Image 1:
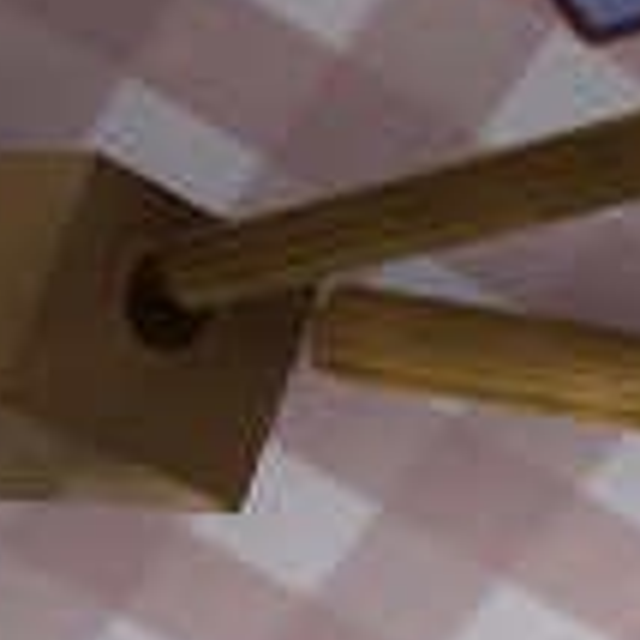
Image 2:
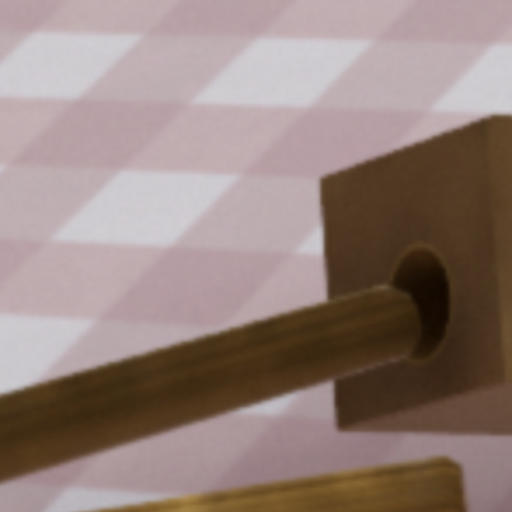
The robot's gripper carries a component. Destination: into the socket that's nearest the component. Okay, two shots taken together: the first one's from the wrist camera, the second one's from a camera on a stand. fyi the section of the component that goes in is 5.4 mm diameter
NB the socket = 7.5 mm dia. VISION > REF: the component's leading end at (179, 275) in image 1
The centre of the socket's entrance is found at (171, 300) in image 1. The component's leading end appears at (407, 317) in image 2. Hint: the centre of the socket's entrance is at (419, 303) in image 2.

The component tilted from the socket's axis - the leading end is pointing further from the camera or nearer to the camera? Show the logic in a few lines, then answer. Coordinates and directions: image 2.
If it were straight, the component would be seen about 57° from end-on
It's seen about 63° from end-on
Its back end leans 63 - 57 = 6° further from the camera, so its leading end points nearer to the camera
Answer: Nearer
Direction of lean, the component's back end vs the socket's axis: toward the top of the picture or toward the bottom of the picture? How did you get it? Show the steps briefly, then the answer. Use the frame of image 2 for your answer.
Leading end at (407, 317)
20 mm back along its center line: (146, 395)
If it were straight, that would be at (150, 308)
The difference has a component of 87.3 px toward the bottom of the picture
At about 15.28 px/mm, that's 87.3 / 15.28 = 5.7 mm
Its back end leans asin(5.7 / 20) = 17° that way, so its leading end points toward the top of the picture
Answer: Down
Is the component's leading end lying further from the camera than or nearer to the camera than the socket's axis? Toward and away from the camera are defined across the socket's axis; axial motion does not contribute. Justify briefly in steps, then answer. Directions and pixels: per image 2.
Image 2: leading end at (407, 317), socket at (419, 303)
Image 1: leading end at (179, 275), socket at (171, 300)
Let g be the gap along the axis, d the offset away from image 2's camera, and s the offset downward in image 2
s ≈ 1.0 mm
In image 2 it looks 0.8 mm out along the axis: 0.84 g + 0.55 d = 0.8
In image 1 it looks -1.7 mm across the axis (down is positive): 0.56 d - 0.83 s = -1.7
Solving: g = 2.0 mm, d = -1.6 mm
Answer: Nearer
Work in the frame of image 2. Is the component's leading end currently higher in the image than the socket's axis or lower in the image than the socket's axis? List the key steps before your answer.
Leading end at (407, 317), socket at (419, 303)
Gap along the axis ≈ 2.0 mm
Pushed straight in, it lands at (432, 318)
Its miss has a component of 14.2 px toward the bottom of the picture
Scale that way ≈ 14.84 px/mm
Offset = 14.2 / 14.84 = 1.0 mm
Answer: Lower
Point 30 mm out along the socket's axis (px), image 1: (461, 297)
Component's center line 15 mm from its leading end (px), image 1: (355, 229)
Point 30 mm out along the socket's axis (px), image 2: (31, 289)
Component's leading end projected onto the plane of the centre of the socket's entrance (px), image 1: (162, 275)
